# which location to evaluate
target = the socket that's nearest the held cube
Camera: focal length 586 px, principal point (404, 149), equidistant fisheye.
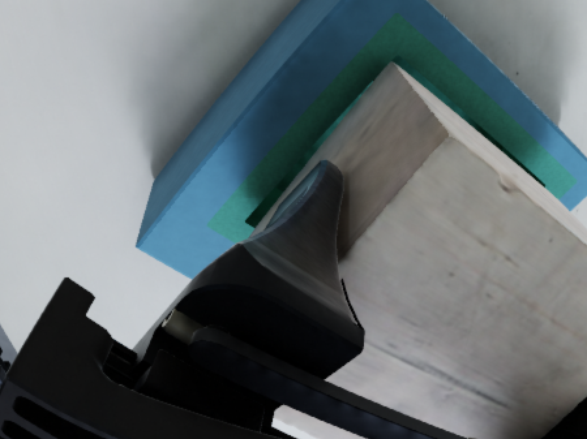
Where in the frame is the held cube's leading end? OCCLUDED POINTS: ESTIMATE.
(405, 217)
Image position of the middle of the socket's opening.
(401, 203)
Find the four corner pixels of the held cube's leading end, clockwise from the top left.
(390, 59), (555, 196), (418, 343), (246, 237)
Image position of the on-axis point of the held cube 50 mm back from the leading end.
(435, 294)
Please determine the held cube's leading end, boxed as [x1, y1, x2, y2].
[246, 59, 555, 343]
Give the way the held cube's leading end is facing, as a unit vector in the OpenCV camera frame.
[-0.16, -0.32, 0.93]
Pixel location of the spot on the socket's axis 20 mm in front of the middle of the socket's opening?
(413, 236)
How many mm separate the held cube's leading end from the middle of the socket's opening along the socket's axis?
10.0 mm
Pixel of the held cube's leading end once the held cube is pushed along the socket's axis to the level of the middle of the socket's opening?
(400, 202)
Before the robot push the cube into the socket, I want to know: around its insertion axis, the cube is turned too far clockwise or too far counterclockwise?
Too far counterclockwise
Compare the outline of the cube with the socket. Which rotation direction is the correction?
Clockwise
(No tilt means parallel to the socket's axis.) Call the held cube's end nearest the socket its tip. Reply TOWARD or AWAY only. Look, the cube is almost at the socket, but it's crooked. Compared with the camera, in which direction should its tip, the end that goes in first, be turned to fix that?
TOWARD
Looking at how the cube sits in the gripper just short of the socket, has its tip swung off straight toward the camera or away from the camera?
Its tip has swung 10° away from the camera.
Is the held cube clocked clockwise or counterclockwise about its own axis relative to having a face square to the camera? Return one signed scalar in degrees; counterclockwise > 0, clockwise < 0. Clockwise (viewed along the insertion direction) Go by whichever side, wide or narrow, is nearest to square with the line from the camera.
+30
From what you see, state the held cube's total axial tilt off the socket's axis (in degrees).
10 degrees
